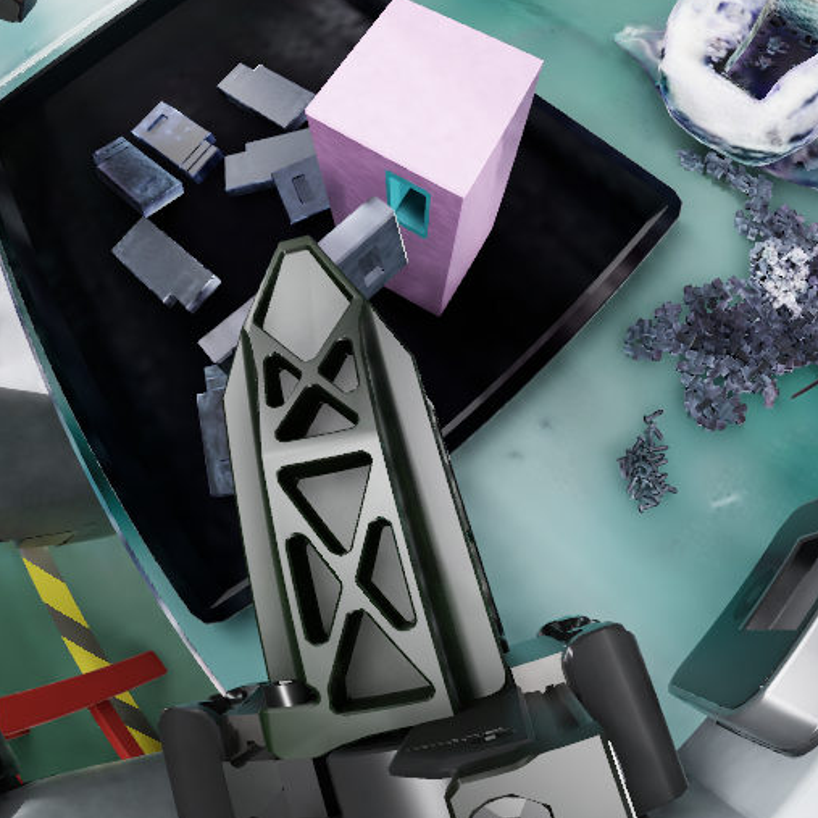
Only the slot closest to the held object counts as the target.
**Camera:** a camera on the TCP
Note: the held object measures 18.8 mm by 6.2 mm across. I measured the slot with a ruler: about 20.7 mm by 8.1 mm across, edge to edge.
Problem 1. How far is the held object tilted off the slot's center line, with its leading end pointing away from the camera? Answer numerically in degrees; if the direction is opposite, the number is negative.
1
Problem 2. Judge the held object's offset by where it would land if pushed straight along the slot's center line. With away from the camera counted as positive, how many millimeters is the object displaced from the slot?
-4.6 mm
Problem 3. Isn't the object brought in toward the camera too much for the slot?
Yes
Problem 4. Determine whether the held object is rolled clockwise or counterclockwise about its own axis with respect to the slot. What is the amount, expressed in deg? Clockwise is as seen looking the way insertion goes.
Counterclockwise, 14°
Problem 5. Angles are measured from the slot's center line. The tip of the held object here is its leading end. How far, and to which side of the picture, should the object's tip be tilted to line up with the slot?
14° to the left
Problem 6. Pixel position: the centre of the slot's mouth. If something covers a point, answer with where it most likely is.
(407, 207)
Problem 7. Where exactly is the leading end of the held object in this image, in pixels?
(391, 230)
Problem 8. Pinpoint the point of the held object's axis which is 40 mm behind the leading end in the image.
(232, 367)
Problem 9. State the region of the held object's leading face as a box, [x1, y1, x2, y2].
[372, 193, 409, 263]
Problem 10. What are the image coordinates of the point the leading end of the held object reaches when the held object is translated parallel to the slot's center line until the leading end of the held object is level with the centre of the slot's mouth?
(411, 200)
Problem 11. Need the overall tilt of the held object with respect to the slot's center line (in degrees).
14°
